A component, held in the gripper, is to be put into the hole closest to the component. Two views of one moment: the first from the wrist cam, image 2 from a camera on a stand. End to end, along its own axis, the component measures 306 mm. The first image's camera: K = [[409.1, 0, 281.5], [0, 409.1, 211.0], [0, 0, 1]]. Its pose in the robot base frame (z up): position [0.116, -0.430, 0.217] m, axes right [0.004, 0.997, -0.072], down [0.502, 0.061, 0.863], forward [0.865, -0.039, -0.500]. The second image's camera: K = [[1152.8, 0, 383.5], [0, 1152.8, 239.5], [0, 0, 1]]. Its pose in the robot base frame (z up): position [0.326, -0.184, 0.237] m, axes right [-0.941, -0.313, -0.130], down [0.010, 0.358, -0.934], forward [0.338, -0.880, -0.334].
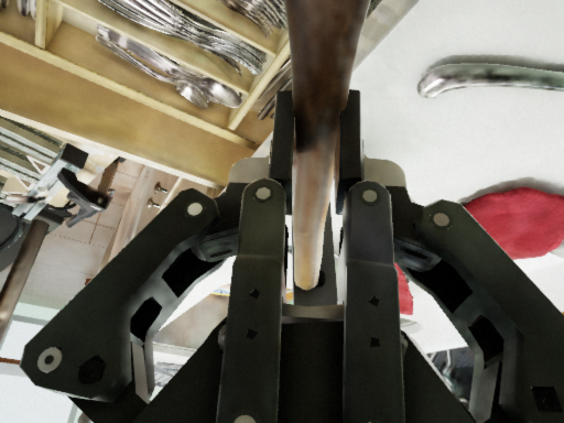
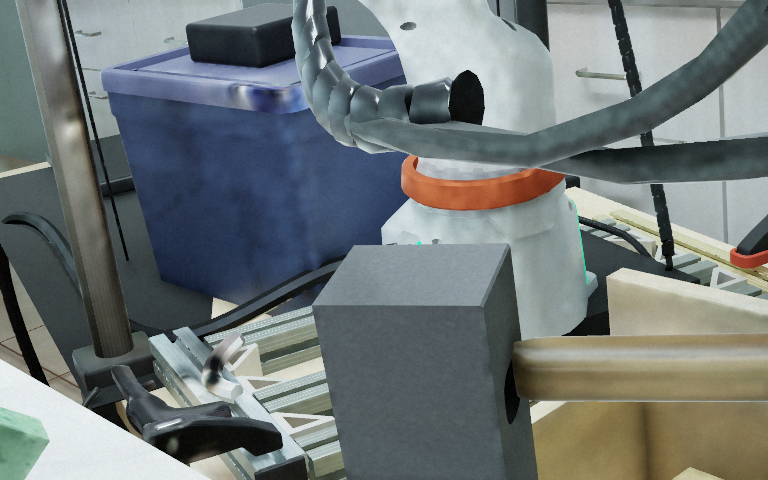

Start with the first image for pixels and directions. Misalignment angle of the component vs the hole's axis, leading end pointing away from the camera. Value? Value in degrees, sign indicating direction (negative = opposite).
1
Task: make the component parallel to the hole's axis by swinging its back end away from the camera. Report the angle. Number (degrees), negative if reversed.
1
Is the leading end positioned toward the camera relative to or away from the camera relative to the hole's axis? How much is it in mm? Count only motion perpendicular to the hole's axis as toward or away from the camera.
toward, 3.0 mm
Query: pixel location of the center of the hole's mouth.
(313, 277)
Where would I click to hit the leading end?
(306, 280)
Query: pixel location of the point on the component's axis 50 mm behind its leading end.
(308, 252)
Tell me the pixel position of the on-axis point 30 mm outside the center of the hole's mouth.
(315, 260)
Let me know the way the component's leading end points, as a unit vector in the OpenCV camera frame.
[0.03, 0.48, 0.87]
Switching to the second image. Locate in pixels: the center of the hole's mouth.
(513, 389)
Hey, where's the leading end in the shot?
(516, 369)
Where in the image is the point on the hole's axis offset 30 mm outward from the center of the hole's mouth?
(644, 392)
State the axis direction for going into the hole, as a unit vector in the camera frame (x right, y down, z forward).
[-0.95, 0.02, 0.32]
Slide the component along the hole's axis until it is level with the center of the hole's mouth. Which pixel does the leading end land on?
(515, 369)
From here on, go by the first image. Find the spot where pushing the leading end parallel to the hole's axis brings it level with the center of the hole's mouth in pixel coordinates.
(306, 281)
